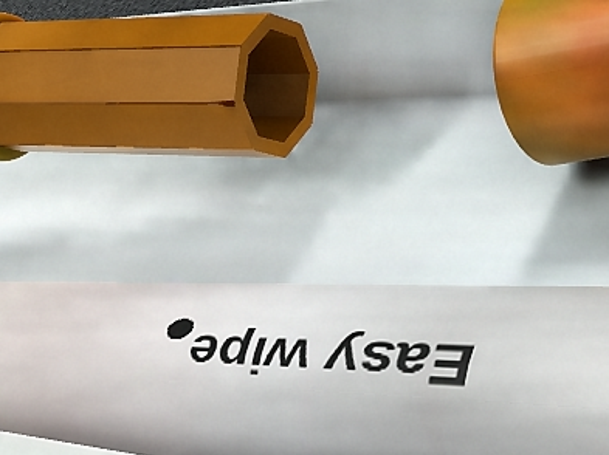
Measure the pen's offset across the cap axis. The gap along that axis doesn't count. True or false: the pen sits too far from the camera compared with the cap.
False
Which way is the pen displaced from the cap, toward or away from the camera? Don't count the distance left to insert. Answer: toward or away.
toward
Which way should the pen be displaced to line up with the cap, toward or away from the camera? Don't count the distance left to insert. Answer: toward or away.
away
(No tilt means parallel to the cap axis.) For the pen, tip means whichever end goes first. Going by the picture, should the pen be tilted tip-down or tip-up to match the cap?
tip-up
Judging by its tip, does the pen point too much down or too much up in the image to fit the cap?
down
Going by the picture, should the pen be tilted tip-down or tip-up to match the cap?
tip-up
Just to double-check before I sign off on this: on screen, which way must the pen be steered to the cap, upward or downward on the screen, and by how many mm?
Downward, 3.3 mm
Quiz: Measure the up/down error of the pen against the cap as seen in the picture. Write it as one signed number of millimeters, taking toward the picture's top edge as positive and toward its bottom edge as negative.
+3.3 mm
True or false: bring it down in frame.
True
